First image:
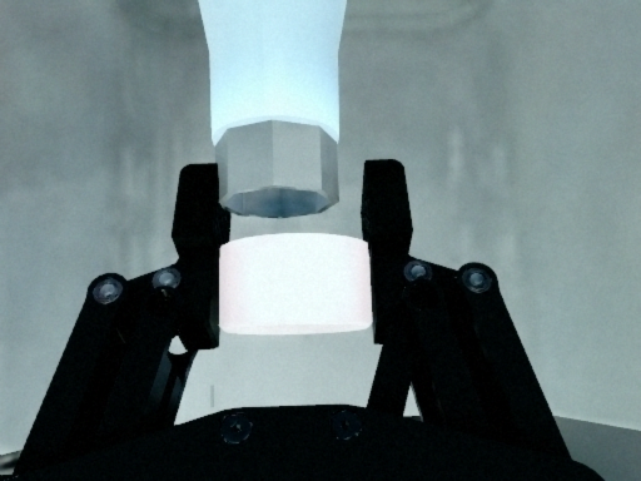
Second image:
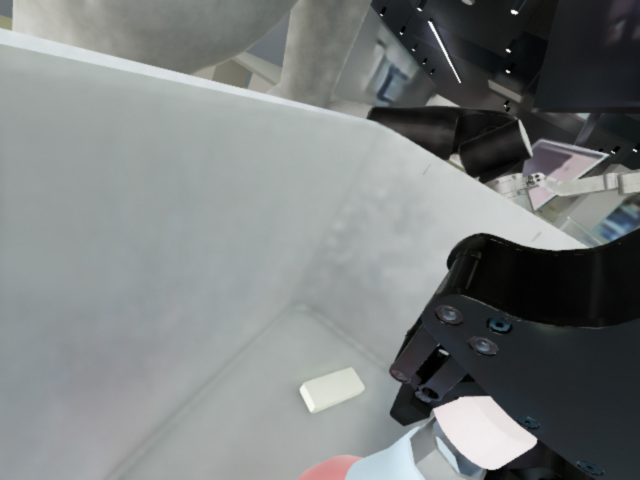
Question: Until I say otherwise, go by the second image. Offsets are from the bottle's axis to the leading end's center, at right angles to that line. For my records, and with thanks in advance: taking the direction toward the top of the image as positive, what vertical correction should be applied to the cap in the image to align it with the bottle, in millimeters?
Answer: -3.8 mm

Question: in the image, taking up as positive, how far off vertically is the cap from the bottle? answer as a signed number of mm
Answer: +3.8 mm
